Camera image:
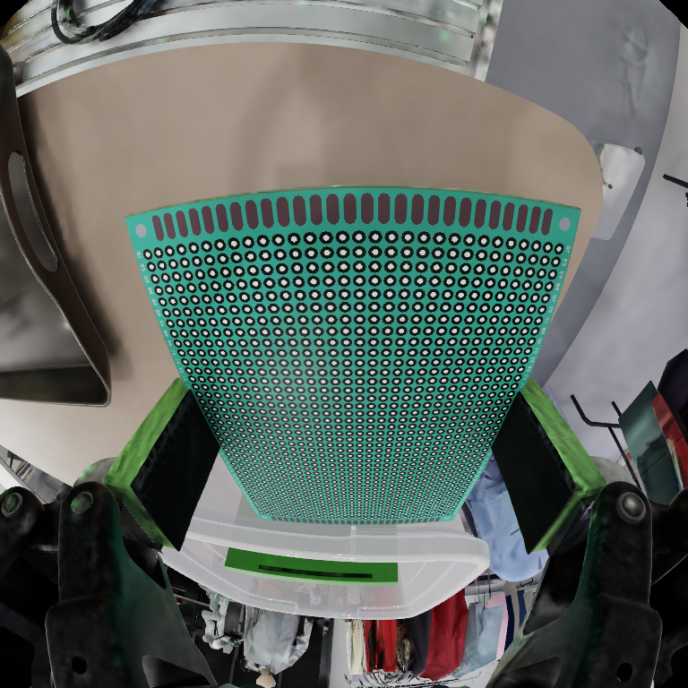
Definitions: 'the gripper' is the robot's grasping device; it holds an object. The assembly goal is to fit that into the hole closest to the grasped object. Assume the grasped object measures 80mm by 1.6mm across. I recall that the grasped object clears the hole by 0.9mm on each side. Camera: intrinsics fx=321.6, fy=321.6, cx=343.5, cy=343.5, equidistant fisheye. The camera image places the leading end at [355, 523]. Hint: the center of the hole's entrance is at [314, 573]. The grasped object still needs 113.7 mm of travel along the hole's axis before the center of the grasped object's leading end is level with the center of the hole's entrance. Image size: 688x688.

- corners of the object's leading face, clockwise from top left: [260, 516], [451, 517], [452, 520], [259, 519]
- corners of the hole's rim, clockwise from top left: [259, 564], [372, 573], [372, 578], [258, 568]
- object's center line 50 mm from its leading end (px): [355, 460]
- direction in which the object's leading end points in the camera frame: [0.03, 0.80, 0.60]
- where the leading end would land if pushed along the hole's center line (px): [353, 577]
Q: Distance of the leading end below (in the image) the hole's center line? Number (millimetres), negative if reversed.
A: 2.7
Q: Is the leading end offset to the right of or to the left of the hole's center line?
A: right
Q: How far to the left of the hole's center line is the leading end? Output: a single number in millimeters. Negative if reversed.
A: -27.7
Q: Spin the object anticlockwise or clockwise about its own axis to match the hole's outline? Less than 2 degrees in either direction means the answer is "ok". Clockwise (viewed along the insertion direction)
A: ok
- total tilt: 1 degree
